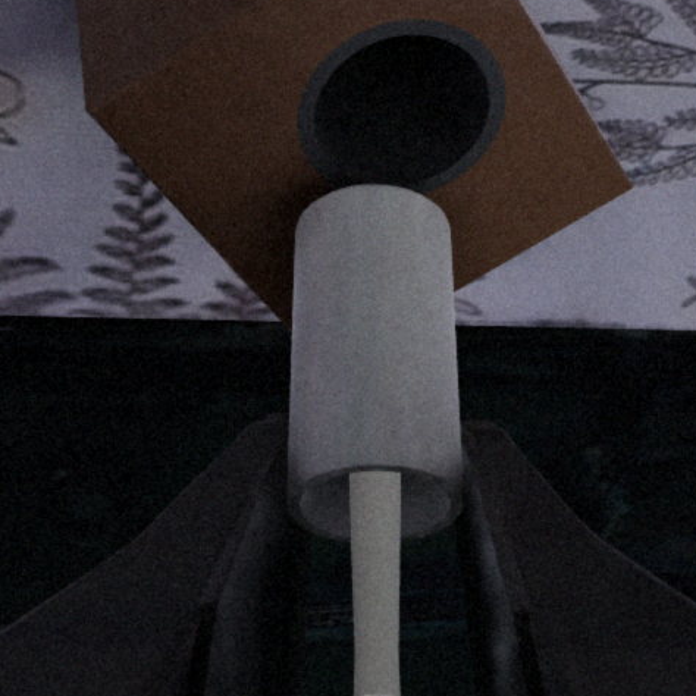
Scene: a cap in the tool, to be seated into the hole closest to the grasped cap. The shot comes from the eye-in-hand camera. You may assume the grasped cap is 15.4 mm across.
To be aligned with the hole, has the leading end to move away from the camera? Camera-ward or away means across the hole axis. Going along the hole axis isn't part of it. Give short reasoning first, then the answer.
Leading end at [372, 227], hole at [402, 113]
Gap along the axis ≈ 5.9 mm
Pushed straight in, it lands at [361, 192]
Its miss has a component of 60.9 px away from the camera
Scale that way ≈ 7.91 px/mm
Offset = 60.9 / 7.91 = 7.7 mm
Answer: No
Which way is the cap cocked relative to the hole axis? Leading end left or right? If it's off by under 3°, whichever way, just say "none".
Right
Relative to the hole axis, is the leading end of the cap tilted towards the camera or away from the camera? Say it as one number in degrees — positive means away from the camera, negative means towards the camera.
-12
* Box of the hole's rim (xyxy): [314, 34, 489, 185]
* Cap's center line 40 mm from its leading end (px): [376, 612]
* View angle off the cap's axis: 53°
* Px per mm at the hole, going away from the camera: 8.2
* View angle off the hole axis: 36°
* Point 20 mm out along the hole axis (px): [450, 235]
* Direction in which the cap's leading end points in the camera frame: [-0.01, -0.79, 0.62]
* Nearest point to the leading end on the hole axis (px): [415, 146]
